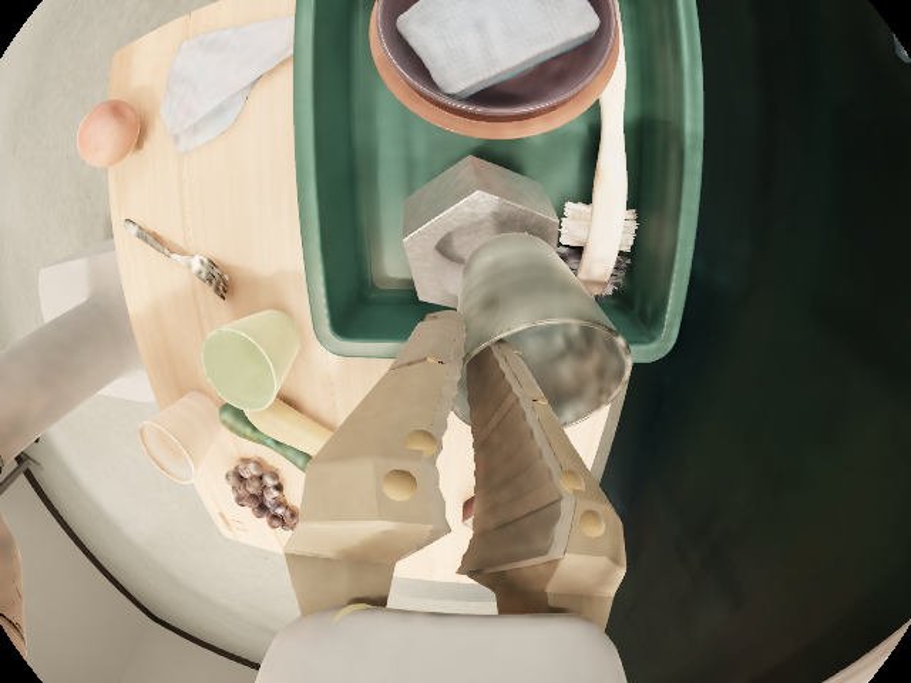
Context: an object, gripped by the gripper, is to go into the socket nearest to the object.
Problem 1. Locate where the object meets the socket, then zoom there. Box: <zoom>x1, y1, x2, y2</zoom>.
<zoom>370, 160, 680, 470</zoom>
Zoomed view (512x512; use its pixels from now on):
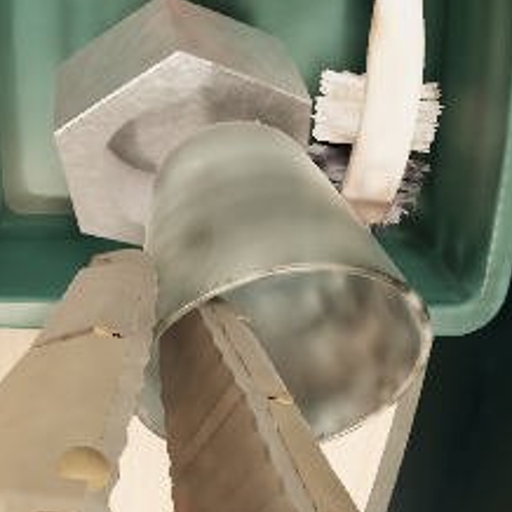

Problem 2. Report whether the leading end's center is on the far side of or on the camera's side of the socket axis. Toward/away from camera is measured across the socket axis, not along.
camera's side

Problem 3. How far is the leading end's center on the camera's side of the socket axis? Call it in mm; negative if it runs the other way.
4

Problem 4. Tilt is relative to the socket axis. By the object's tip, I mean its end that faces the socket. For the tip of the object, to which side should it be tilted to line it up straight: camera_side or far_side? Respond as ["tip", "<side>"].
["tip", "camera_side"]

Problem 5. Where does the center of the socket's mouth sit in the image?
x=188, y=171

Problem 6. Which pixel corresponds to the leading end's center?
x=232, y=188

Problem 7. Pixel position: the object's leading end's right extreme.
x=309, y=171

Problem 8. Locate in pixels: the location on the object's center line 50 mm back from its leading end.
x=261, y=292

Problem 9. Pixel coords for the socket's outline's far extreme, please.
x=203, y=229

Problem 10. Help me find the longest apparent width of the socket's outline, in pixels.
178 px

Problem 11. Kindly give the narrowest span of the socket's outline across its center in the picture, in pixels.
130 px

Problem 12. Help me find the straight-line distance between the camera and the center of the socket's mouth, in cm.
22.5 cm

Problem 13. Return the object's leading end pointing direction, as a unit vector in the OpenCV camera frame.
[-0.06, -0.72, 0.69]

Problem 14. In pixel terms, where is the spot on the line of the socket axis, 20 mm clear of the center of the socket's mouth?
x=196, y=210

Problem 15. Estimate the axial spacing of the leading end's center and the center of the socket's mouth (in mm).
17 mm

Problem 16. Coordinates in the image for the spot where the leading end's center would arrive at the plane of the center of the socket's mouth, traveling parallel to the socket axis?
x=223, y=155

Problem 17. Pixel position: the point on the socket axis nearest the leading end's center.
x=195, y=204

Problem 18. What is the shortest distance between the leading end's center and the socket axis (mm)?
14 mm
